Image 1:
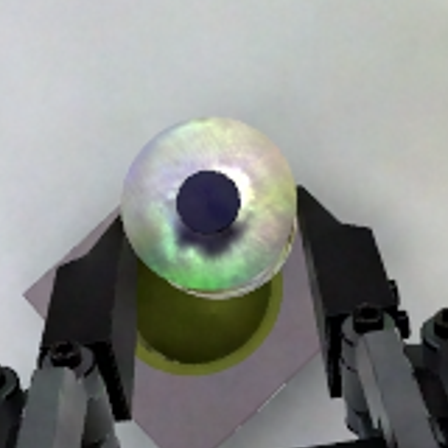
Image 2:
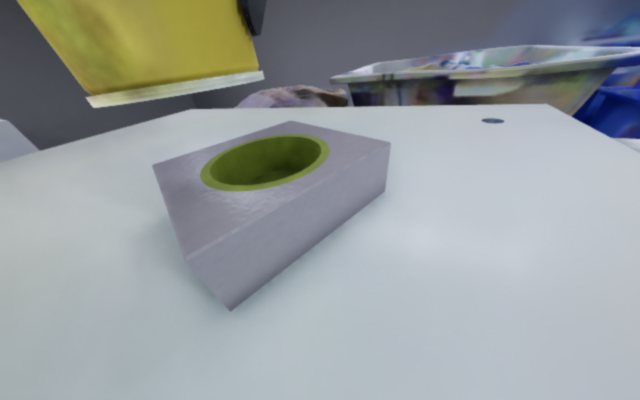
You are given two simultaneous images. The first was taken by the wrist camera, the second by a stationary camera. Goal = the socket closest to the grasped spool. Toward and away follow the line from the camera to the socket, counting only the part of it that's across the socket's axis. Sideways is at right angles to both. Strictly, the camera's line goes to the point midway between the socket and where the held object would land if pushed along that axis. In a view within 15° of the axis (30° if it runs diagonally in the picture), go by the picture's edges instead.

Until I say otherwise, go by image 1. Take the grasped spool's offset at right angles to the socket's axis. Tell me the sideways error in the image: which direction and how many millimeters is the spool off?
Right, 9.7 mm
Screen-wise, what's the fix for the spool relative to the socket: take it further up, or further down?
Take it further down on the screen.
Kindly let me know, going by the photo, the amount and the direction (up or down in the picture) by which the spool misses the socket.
Up, 13.3 mm
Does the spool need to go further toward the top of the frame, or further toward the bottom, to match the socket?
Further toward the bottom
